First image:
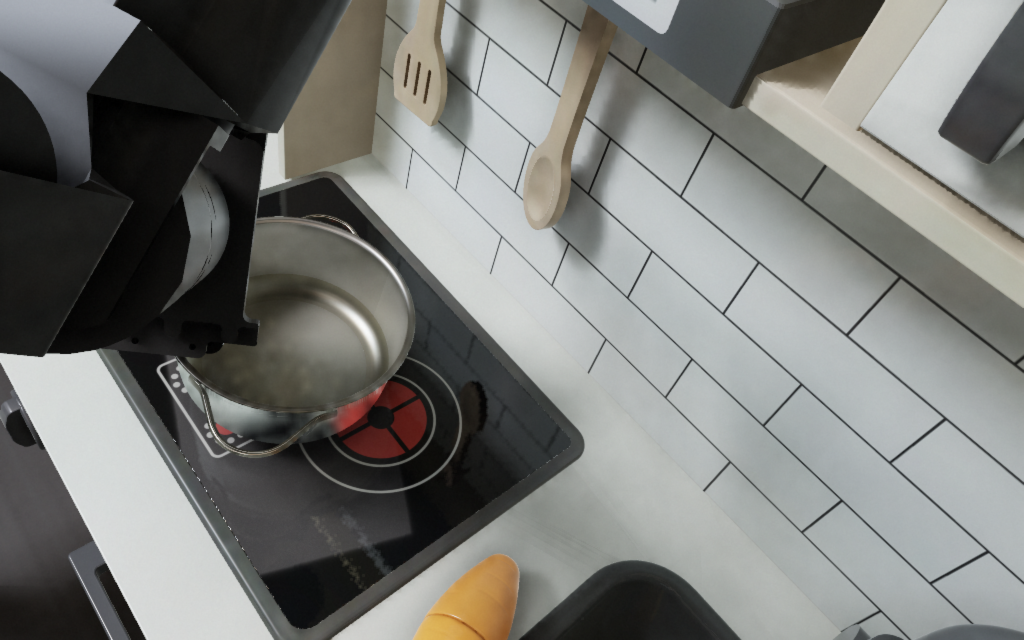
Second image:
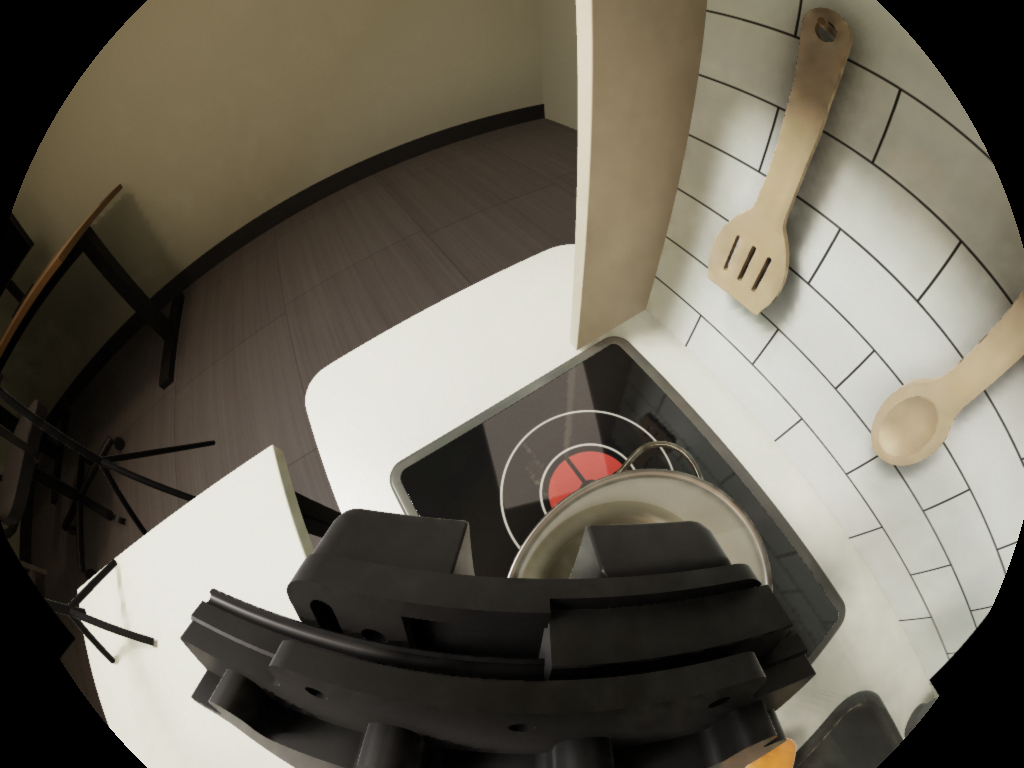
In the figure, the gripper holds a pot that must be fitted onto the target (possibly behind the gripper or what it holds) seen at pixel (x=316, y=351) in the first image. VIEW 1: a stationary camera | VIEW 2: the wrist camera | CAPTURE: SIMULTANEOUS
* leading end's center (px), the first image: x=287, y=362
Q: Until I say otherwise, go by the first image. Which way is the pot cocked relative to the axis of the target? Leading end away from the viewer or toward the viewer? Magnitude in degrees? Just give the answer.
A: away, 3 degrees
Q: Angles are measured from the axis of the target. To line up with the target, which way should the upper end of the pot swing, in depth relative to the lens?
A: Away from the lens
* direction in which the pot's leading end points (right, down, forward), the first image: [-0.31, 0.59, 0.75]
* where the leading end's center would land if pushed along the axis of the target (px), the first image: x=287, y=372
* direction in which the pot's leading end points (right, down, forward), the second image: [0.00, 0.47, 0.88]
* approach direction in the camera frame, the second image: [0.08, 0.51, 0.85]
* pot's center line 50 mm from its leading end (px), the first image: x=294, y=307
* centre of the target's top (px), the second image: x=640, y=571
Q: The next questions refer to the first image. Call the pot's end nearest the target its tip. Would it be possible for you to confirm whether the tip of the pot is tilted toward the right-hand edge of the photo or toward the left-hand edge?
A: It is tilted toward the left-hand edge.
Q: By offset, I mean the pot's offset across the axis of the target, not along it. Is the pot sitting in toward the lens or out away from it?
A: in
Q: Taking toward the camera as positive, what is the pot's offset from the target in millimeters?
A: 15 mm
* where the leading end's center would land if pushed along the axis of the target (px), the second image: x=615, y=600
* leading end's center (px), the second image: x=618, y=601
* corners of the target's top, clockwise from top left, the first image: x=59, y=260, x=327, y=175, x=575, y=442, x=298, y=639
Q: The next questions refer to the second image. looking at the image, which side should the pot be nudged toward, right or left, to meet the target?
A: right
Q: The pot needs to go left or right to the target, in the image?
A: Right
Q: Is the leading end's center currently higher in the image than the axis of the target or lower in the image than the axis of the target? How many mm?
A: lower, 15 mm
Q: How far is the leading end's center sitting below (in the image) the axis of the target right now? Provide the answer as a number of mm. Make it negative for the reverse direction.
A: 15
